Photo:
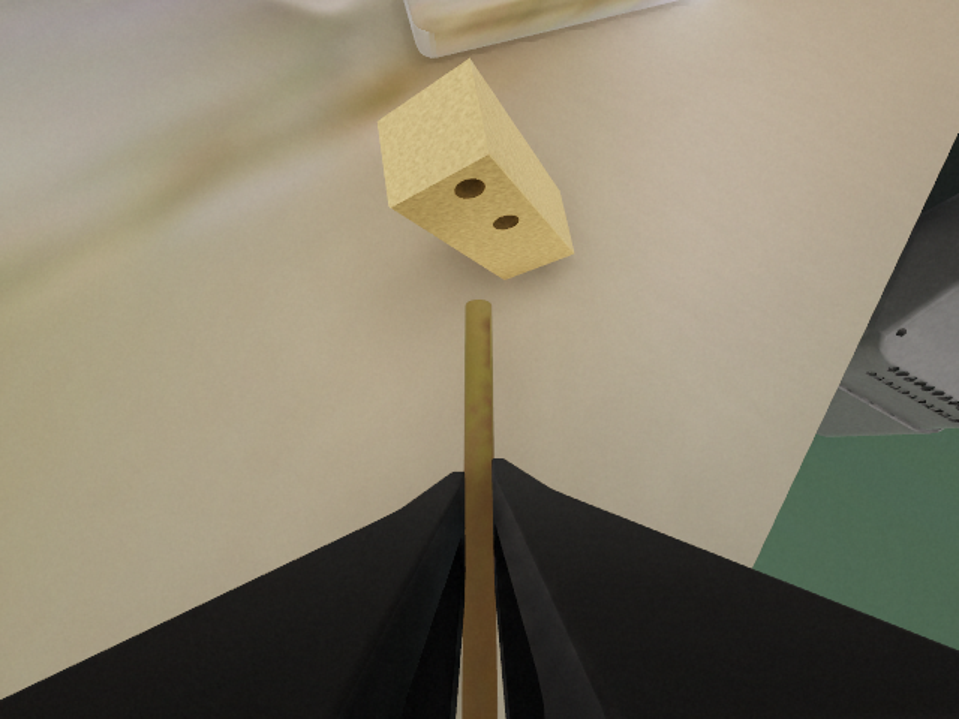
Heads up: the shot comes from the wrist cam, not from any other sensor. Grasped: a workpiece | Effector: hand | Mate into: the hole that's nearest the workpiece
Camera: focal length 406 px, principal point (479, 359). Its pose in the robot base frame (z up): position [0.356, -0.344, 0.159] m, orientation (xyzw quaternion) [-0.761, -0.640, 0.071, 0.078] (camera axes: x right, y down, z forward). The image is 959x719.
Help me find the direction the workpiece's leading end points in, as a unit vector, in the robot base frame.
[-0.98, 0.17, -0.09]

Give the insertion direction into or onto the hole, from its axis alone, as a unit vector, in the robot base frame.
[-1.00, 0.00, 0.00]

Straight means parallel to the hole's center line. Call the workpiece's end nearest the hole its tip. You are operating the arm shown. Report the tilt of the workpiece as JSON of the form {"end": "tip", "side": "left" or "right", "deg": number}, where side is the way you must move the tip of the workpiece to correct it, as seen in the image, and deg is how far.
{"end": "tip", "side": "left", "deg": 9}

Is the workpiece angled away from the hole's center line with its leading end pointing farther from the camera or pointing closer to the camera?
farther

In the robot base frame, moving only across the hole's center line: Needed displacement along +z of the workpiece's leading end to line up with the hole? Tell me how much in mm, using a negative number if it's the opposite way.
5.5

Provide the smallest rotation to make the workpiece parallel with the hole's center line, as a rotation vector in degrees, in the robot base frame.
[0, 5, 9]

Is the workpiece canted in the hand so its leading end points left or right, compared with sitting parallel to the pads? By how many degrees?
right, 1°

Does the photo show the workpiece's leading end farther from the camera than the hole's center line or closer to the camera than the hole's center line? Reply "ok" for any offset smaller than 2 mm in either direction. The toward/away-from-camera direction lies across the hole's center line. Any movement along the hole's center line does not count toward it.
farther
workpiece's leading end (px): (478, 304)
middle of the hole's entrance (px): (469, 189)
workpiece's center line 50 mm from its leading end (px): (479, 511)
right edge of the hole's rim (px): (485, 186)
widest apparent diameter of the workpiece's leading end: 27 px
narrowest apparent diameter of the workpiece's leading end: 12 px
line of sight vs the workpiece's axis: 65°
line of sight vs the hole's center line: 55°

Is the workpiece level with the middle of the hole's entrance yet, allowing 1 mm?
no
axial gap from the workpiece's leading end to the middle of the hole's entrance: 29.7 mm
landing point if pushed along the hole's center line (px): (460, 203)
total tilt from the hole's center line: 11°
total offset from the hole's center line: 6.2 mm
